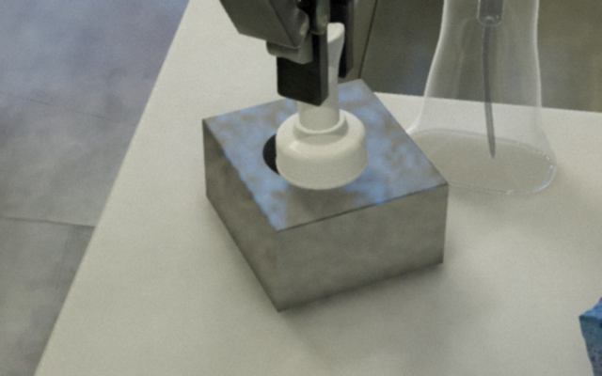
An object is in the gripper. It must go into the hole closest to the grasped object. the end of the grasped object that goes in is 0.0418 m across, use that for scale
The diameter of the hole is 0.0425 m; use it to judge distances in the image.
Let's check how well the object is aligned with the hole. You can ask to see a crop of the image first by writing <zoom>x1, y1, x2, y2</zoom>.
<zoom>230, 60, 430, 260</zoom>
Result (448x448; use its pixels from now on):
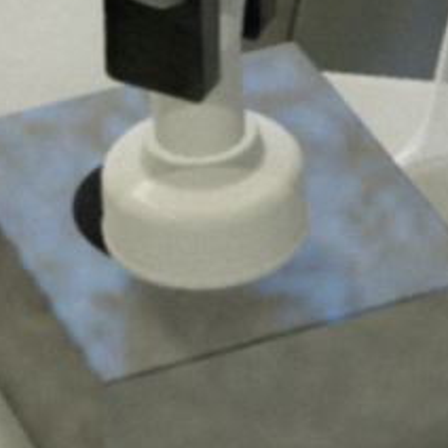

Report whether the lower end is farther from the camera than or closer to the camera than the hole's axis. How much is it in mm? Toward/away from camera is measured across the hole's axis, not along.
closer, 15.6 mm

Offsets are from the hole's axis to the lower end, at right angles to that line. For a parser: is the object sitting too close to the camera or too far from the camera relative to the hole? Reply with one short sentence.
It is too close to the camera.

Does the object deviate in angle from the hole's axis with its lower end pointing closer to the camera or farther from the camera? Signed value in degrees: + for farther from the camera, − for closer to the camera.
-1

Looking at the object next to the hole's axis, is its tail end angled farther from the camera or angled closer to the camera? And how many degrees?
farther, 1°

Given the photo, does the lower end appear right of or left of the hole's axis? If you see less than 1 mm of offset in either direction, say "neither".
right

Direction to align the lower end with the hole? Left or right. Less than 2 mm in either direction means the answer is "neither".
left

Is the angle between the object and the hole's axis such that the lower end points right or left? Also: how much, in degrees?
right, 4°
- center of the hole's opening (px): [175, 206]
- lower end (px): [206, 226]
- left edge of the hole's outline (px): [72, 206]
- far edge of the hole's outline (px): [176, 145]
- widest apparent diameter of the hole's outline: 206 px
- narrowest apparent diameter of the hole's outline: 124 px
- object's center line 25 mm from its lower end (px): [199, 125]
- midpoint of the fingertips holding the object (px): [192, 53]
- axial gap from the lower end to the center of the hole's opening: 6.9 mm
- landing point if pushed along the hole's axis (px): [206, 253]
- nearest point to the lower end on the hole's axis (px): [175, 180]
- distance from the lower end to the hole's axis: 16.8 mm
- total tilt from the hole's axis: 4°
